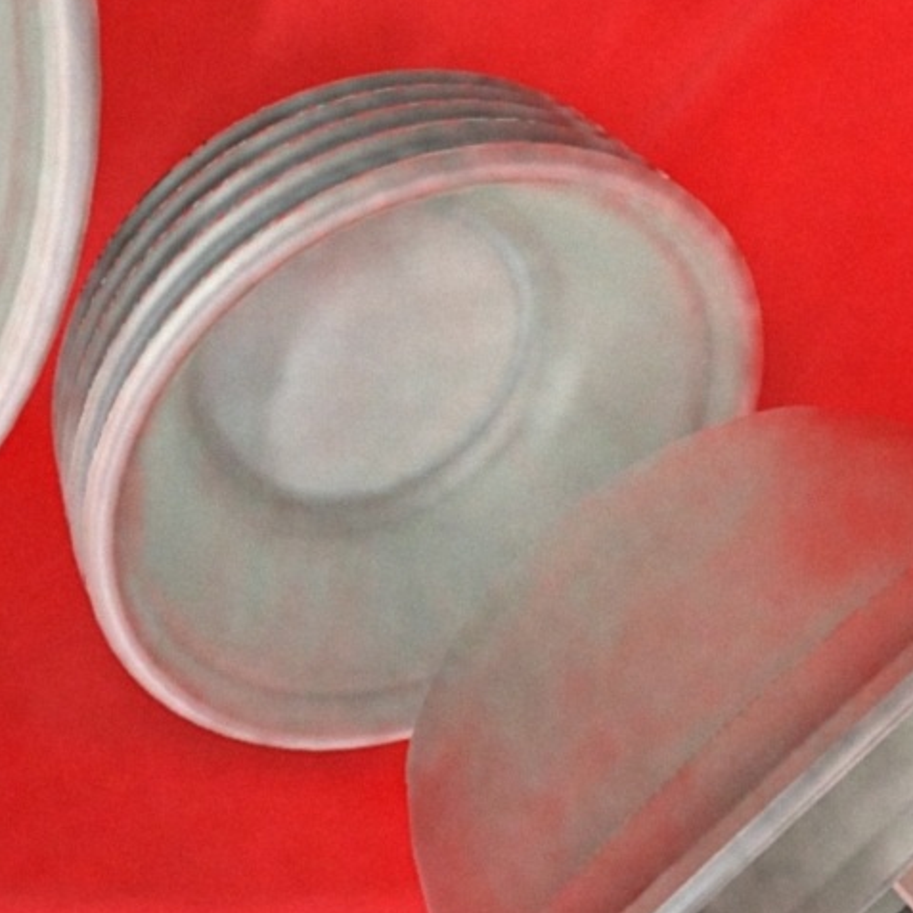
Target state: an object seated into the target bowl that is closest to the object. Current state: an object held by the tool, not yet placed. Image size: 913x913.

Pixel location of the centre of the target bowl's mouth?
[465, 506]

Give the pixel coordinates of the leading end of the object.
[641, 624]

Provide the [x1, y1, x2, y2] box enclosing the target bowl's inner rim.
[121, 181, 746, 733]

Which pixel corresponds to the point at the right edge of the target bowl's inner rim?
[741, 316]

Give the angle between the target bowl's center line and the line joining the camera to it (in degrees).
49 deg

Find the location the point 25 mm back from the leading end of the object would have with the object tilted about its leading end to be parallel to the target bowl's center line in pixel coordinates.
[726, 731]

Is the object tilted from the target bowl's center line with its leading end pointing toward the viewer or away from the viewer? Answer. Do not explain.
Toward

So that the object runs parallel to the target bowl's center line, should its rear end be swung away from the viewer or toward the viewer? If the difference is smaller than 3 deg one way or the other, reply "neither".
Toward

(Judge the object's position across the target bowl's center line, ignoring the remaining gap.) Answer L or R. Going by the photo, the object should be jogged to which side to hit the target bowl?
L

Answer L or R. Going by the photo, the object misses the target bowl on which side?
R
